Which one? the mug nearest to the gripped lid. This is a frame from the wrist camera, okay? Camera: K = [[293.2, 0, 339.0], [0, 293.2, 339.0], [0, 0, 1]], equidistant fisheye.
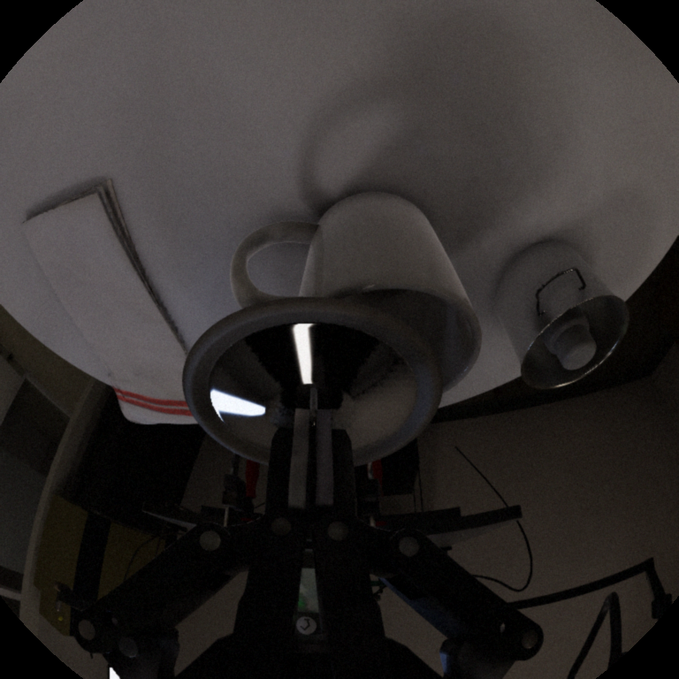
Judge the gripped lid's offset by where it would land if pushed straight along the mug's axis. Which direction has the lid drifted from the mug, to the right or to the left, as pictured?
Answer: It has drifted to the left.
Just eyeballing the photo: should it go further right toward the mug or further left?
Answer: It should go further right.
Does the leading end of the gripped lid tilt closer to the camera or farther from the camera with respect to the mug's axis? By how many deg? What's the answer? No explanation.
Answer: 7 degrees farther
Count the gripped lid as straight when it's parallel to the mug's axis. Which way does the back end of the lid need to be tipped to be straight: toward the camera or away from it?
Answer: The back end needs to be tipped away from the camera.
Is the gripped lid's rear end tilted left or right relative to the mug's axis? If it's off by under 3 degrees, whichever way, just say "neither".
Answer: right
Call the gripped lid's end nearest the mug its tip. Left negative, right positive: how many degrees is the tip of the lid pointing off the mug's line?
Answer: -5°
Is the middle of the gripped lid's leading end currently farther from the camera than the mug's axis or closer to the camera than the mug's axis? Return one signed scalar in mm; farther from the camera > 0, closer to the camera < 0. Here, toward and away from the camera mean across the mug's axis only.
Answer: 2.3
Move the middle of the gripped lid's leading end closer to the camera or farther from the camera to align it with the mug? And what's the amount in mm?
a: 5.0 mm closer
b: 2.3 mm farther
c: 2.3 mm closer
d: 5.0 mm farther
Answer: c
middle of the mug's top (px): (387, 362)
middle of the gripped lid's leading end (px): (312, 407)
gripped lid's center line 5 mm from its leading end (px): (312, 417)
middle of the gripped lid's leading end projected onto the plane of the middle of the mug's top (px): (316, 365)
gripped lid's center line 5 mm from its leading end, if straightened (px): (311, 418)
